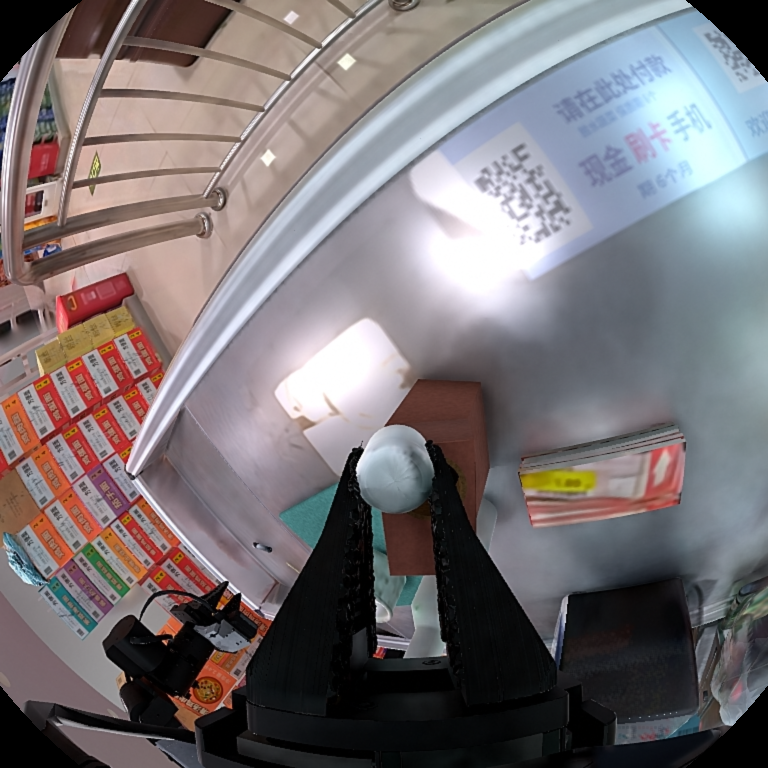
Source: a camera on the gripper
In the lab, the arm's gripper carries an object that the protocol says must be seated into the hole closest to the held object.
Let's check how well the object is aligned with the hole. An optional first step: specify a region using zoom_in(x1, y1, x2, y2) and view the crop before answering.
zoom_in(250, 320, 500, 570)
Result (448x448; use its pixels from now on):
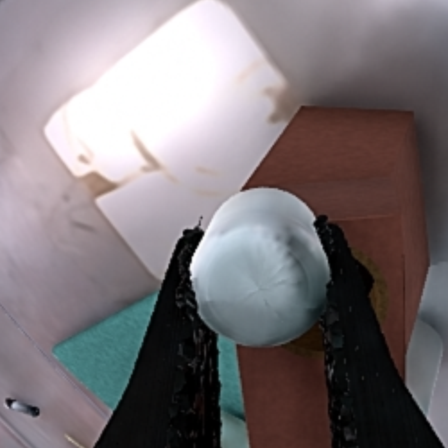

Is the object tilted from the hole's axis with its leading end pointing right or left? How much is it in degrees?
left, 4 degrees

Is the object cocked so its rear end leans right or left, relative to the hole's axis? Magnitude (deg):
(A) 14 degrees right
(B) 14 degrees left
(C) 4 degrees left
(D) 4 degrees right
D

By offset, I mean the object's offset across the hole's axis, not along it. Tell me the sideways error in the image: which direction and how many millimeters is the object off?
Left, 14 mm

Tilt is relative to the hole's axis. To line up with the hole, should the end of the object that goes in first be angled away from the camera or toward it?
toward

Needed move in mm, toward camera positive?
-14 mm

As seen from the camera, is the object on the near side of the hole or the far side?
near

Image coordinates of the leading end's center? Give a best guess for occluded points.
[264, 244]

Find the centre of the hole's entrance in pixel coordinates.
[321, 302]

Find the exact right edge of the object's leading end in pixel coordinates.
[321, 253]

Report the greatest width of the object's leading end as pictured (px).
116 px

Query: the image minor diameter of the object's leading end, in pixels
110 px

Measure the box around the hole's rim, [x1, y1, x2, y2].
[264, 249, 378, 350]

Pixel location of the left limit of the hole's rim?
[264, 292]

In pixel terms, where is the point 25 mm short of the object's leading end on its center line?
[259, 284]

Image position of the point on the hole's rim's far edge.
[311, 350]

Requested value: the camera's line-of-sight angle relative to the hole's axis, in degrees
26 degrees

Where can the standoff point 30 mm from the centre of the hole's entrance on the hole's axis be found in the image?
[315, 375]

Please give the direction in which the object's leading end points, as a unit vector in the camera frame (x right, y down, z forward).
[0.07, -0.06, 1.00]

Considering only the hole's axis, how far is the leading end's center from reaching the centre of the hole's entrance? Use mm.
7 mm

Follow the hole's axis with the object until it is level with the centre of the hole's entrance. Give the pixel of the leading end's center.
[268, 232]

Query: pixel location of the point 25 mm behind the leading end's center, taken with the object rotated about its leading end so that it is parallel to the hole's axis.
[245, 296]
